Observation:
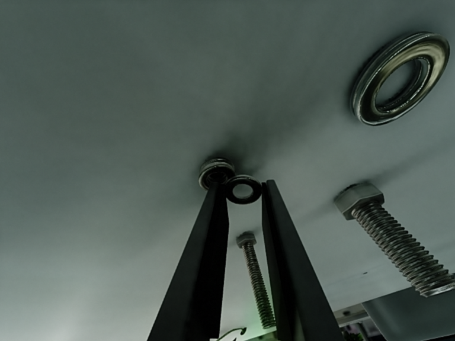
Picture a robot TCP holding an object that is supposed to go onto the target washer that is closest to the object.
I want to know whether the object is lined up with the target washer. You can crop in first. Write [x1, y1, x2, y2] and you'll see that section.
[170, 110, 310, 250]
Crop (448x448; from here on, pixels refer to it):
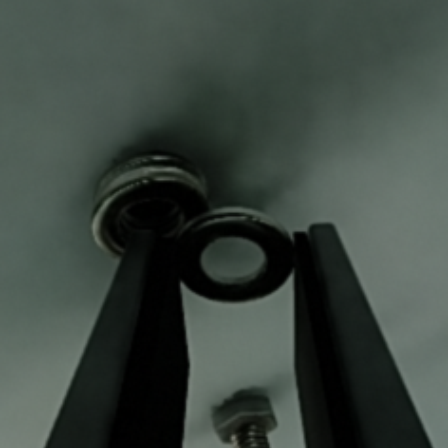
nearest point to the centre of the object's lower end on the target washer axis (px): [156, 248]
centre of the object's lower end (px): [232, 254]
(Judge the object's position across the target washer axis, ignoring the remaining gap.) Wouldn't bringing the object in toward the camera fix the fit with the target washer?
Yes
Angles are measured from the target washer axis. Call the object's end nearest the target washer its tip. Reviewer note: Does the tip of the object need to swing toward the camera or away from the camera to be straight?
The tip needs to swing 8° toward the camera.
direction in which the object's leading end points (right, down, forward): [0.06, -0.59, 0.81]
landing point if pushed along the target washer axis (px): [225, 231]
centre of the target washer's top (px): [152, 224]
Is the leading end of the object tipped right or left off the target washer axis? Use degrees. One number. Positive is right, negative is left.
12
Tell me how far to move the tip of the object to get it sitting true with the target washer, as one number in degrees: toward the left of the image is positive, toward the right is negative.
12°
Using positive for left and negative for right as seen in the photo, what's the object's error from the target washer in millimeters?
-11.5 mm
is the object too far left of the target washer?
no
